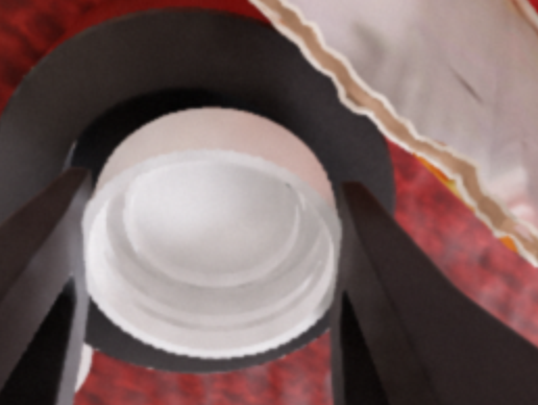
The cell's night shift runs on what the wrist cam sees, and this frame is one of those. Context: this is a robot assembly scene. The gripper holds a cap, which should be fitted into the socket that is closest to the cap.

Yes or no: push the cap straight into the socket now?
No. Swing the cap's rear end 9° to the near side, pivoting on its leading end. Move the cap 3.8 mm left and 2.9 mm to the far side. Then slide it straight in.
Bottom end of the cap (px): (215, 205)
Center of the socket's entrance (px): (187, 210)
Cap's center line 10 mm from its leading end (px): (211, 247)
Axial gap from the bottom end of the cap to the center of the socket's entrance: 3.0 mm
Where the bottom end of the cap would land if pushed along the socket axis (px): (215, 196)
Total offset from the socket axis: 4.8 mm
